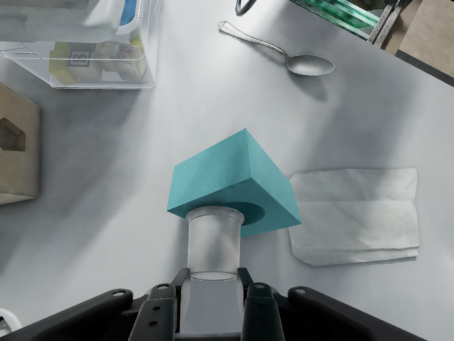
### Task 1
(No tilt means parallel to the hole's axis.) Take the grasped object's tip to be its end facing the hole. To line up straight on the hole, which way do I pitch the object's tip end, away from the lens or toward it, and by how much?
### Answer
Toward the lens, 2°
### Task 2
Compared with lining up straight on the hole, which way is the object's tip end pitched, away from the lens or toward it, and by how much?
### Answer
Away from the lens, 2°
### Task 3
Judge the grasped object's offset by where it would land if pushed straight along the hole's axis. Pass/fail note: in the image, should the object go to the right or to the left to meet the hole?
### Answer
To the right
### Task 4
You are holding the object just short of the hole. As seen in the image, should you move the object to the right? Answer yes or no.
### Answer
Yes
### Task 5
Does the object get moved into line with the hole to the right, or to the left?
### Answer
right
